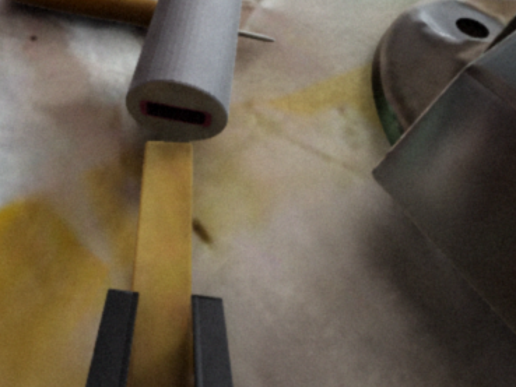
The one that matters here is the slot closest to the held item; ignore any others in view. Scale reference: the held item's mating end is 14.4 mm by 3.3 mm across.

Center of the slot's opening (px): [175, 113]
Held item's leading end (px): [169, 142]
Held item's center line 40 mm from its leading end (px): [159, 314]
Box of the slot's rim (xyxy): [145, 101, 206, 125]
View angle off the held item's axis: 70 degrees
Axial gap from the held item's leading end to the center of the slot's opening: 8.6 mm
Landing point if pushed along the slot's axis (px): [174, 116]

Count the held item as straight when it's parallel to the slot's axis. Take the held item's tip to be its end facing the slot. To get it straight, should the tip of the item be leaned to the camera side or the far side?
Lean it 8° to the far side.

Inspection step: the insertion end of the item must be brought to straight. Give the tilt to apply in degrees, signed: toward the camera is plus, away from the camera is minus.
-8°

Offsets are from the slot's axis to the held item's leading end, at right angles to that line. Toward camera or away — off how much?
1.9 mm away from the camera.

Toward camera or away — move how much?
1.9 mm toward the camera.
